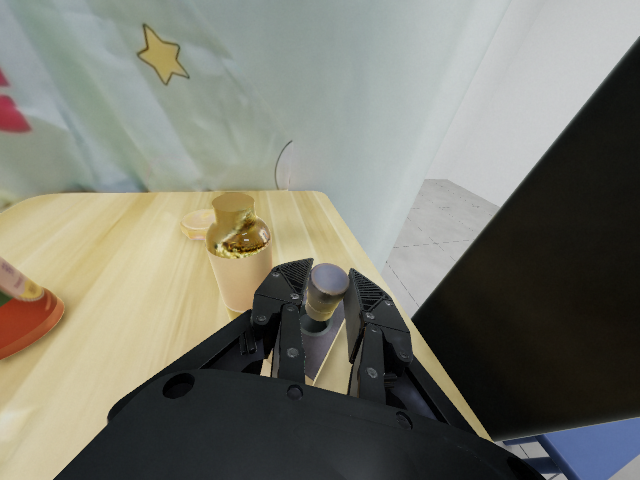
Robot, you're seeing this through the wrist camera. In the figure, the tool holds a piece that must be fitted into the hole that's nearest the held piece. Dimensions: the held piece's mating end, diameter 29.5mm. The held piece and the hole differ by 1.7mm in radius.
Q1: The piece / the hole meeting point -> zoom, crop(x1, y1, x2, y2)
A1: crop(250, 250, 360, 360)
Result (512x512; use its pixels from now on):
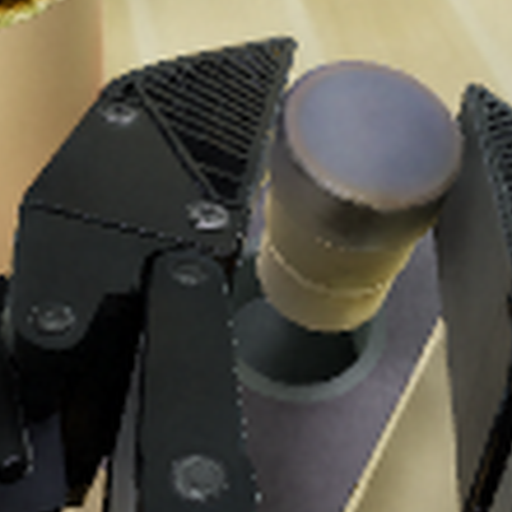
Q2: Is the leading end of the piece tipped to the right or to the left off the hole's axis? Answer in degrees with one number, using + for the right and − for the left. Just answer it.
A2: -4
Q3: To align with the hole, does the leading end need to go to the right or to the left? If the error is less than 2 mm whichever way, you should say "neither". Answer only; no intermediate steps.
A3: left
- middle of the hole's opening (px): (297, 309)
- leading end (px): (322, 270)
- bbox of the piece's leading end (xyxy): [257, 214, 386, 332]
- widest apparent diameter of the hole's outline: 153 px
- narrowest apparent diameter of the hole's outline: 140 px
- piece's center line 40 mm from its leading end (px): (364, 143)
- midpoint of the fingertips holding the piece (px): (365, 123)
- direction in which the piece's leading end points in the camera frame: [-0.19, 0.77, 0.61]
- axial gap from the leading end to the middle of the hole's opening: 16.7 mm
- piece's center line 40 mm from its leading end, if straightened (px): (350, 143)
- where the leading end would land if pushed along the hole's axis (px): (312, 313)
